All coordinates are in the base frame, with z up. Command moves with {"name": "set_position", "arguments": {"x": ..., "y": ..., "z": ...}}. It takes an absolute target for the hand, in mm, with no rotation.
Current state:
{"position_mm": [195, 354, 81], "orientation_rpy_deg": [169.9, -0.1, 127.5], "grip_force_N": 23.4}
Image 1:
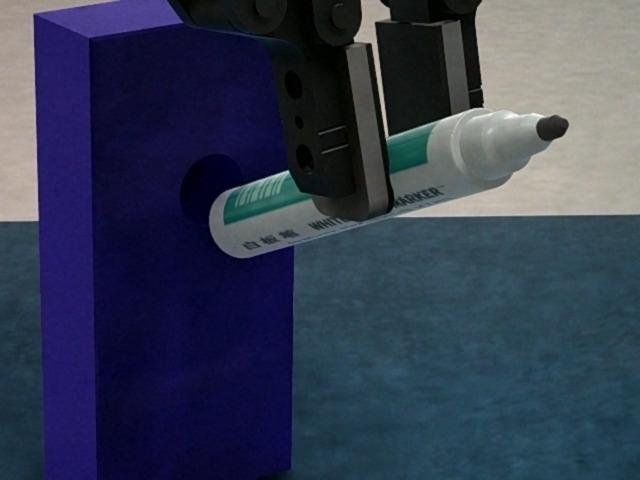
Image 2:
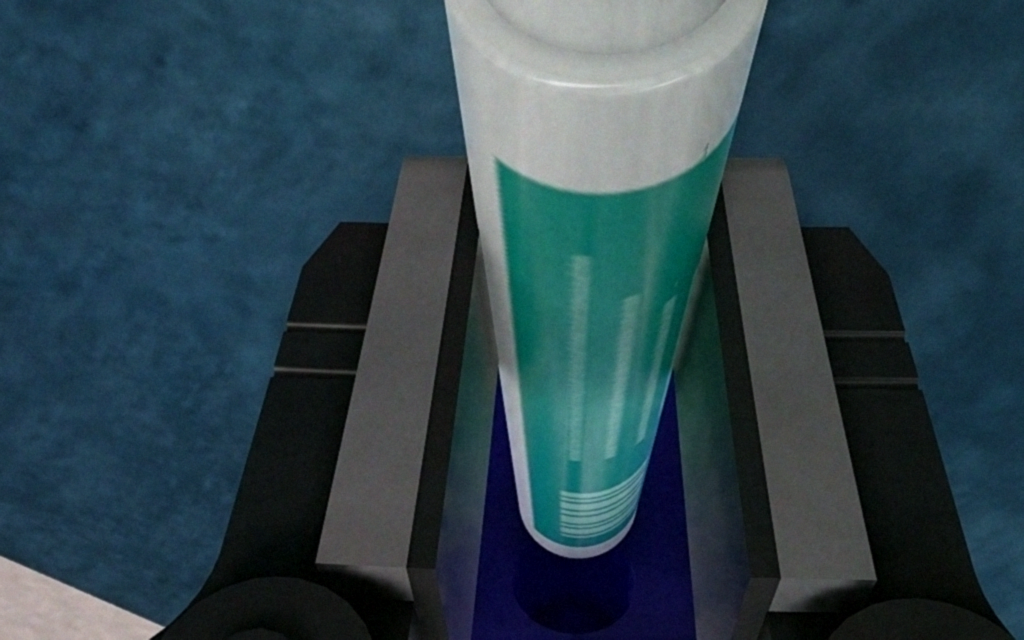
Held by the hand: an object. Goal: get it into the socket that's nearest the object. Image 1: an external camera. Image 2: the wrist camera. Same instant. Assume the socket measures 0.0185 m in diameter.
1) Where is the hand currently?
[195, 354, 81]
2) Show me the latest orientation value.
[169.9, -0.1, 127.5]
